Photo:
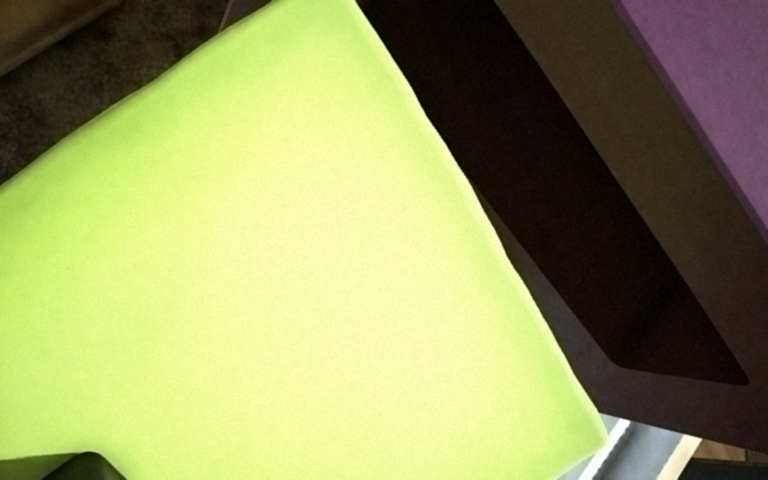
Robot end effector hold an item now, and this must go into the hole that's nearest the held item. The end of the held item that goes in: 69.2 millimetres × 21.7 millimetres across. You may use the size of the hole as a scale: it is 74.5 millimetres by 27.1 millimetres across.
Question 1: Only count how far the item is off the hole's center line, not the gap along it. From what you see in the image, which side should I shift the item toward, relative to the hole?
The right
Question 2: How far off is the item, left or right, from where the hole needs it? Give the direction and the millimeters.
5 mm left
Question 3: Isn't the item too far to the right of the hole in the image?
No
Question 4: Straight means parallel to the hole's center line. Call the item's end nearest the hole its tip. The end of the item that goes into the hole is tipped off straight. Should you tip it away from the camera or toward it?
away
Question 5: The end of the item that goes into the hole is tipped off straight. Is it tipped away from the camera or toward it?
toward
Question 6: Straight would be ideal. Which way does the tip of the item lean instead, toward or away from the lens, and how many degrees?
Toward the lens, 16°
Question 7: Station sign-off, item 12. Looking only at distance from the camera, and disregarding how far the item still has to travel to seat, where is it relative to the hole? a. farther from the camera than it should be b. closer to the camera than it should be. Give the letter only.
b
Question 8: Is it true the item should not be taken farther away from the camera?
No
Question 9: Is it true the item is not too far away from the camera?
Yes
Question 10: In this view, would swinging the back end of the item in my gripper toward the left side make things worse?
Yes
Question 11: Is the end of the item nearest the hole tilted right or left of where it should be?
right
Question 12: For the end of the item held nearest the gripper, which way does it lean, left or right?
left
